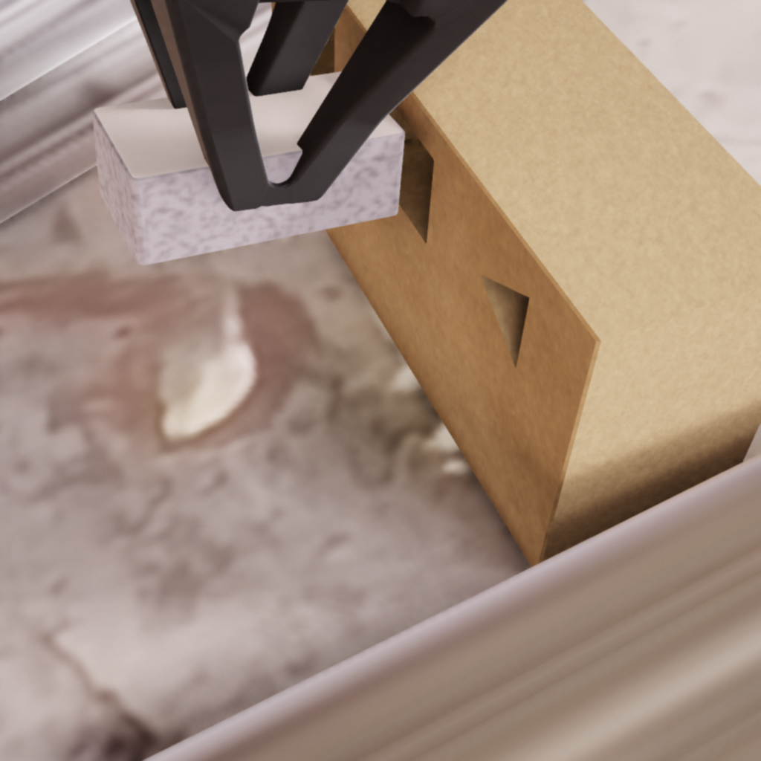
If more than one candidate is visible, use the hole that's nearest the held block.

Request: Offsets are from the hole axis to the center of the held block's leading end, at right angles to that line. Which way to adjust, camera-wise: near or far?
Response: Far.
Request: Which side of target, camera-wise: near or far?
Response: Near.
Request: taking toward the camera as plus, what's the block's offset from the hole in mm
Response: +3.2 mm
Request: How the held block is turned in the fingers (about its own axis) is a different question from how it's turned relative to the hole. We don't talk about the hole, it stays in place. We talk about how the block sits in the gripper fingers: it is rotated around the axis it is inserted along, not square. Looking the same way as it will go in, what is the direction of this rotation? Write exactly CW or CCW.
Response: CCW
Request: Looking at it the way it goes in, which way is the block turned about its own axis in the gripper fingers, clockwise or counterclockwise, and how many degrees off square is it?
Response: 6° counterclockwise
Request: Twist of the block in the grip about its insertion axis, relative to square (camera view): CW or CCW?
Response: CCW
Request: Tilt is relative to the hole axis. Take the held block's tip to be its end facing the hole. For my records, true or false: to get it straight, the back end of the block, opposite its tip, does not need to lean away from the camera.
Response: False
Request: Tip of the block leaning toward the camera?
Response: No
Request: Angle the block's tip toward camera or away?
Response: toward
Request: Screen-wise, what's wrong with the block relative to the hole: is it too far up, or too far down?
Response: It's too far up on the screen.
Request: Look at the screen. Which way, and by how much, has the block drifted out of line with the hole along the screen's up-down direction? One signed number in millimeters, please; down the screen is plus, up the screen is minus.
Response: -4.3 mm
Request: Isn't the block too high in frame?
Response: Yes
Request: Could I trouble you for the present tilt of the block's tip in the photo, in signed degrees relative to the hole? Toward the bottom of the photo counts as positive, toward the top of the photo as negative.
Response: +5°
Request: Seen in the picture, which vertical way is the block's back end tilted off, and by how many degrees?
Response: Up, 5°
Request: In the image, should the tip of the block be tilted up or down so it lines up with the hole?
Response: up
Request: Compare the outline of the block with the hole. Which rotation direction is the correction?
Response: Clockwise
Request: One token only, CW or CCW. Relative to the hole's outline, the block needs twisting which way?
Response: CW
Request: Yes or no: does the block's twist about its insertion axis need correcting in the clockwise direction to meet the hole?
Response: Yes
